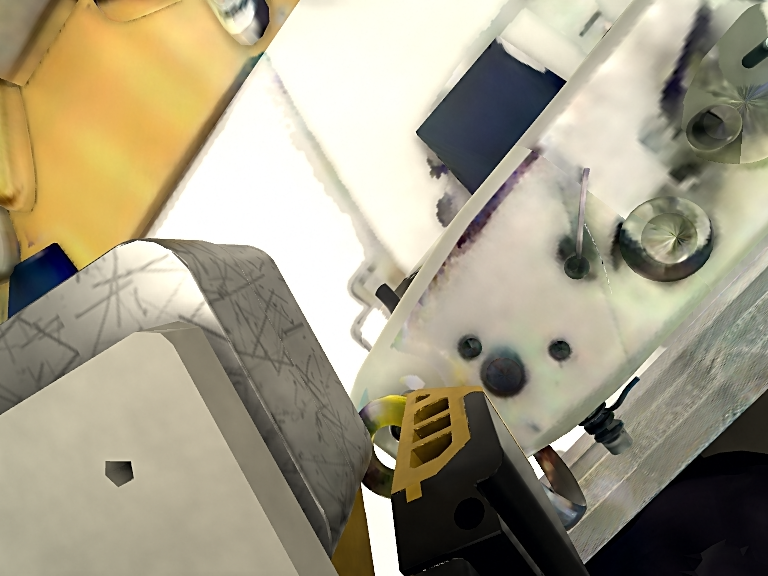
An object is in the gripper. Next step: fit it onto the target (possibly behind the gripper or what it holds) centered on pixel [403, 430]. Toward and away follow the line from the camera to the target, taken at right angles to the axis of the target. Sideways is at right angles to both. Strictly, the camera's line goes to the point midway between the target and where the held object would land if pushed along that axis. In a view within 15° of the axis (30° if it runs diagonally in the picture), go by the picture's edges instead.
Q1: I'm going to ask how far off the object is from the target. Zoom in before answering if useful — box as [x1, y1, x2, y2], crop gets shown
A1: [290, 350, 460, 520]
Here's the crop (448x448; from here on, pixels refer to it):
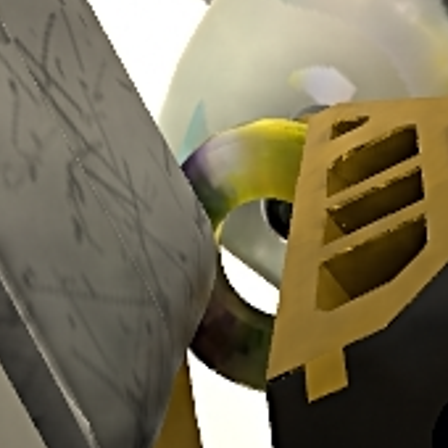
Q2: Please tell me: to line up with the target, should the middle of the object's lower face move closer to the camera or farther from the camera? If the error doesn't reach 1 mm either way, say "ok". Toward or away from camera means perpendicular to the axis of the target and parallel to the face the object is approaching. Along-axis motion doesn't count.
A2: Closer
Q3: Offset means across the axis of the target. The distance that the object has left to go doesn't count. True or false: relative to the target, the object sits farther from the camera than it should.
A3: True
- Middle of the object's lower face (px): [278, 249]
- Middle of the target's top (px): [298, 212]
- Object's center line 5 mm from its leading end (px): [271, 263]
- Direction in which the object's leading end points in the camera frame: [0.21, -0.03, 0.98]
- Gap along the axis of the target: 9.0 mm
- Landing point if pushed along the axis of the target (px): [289, 226]
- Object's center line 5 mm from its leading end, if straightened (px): [271, 264]
